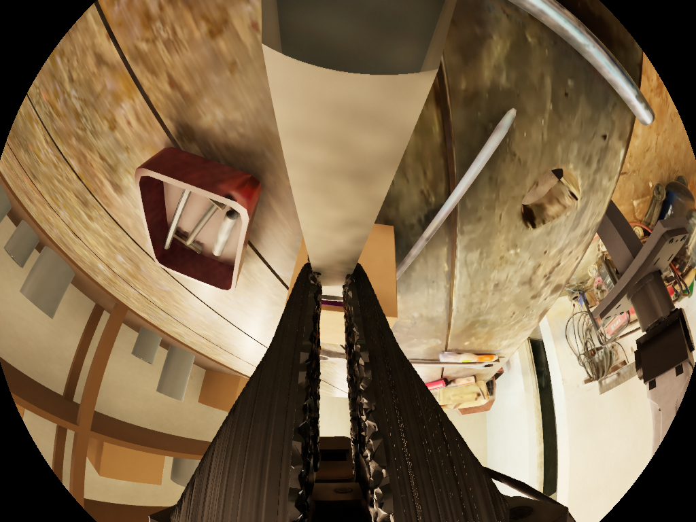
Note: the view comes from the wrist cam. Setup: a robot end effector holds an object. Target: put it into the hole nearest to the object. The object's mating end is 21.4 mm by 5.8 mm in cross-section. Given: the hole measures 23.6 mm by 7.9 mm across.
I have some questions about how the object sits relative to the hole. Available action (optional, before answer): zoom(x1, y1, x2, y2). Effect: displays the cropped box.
zoom(180, 120, 390, 330)
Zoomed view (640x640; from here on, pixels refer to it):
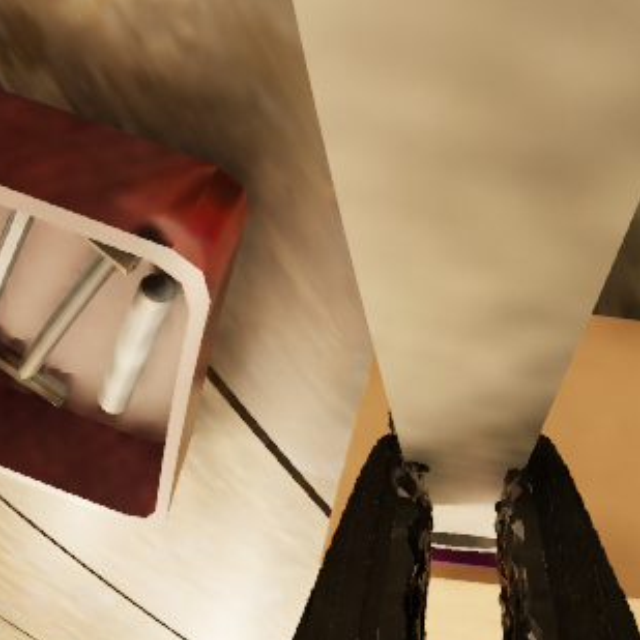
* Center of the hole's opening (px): [497, 546]
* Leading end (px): [459, 531]
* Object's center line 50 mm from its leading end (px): [465, 457]
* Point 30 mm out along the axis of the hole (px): [511, 436]
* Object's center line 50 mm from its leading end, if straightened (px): [470, 296]
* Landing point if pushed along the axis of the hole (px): [459, 545]
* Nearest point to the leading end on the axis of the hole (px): [499, 532]
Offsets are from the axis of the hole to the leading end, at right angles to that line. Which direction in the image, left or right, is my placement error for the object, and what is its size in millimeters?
Left, 6 mm
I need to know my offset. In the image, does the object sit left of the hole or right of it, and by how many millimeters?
Left of it, 6 mm
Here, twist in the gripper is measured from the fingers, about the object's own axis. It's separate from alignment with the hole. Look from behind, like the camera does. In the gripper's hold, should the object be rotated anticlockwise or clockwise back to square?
It should be rotated anticlockwise by 6 degrees.
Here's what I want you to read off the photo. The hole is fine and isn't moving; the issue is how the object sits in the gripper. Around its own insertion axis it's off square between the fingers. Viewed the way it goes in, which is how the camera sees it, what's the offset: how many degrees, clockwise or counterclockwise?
6 degrees clockwise
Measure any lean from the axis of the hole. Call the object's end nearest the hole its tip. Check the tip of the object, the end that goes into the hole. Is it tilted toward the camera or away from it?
Away from it
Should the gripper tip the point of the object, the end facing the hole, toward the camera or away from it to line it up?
Toward the camera
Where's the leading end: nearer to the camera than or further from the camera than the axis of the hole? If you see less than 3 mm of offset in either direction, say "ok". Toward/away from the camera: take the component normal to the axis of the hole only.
ok
